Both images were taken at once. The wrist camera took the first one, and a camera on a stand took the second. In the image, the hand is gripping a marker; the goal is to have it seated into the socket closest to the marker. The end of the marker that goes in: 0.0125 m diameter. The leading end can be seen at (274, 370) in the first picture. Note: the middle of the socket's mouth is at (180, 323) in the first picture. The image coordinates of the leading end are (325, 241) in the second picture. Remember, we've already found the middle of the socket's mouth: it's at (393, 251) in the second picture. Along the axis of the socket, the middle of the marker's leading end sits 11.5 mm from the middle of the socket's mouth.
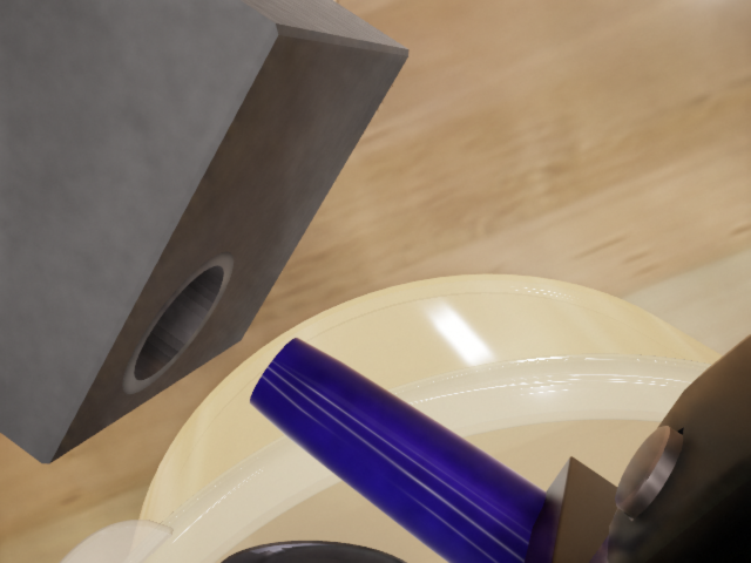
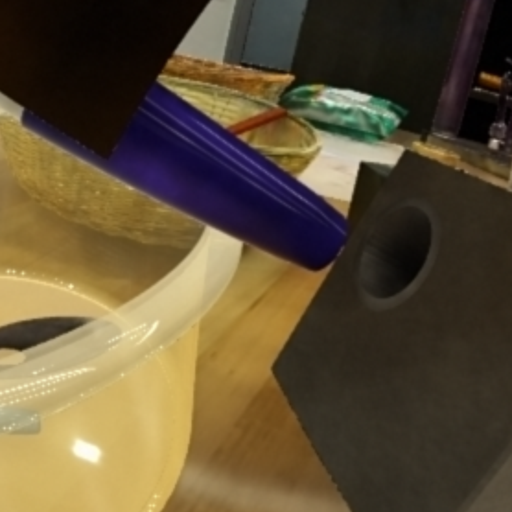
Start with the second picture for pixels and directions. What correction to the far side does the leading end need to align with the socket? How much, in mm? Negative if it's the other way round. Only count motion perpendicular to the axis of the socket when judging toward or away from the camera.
0
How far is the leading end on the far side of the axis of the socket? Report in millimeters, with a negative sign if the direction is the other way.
0
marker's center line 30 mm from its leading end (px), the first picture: (491, 523)
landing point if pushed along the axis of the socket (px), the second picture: (381, 270)
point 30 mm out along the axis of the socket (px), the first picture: (397, 477)
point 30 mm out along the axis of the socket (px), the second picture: (228, 159)
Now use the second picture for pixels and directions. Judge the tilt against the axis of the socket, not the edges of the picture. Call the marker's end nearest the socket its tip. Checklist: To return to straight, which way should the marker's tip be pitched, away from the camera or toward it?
The tip should be pitched 2° toward the camera.
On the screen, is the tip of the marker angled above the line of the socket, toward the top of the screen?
No
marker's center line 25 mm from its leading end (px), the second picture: (175, 154)
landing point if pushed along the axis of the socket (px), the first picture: (195, 314)
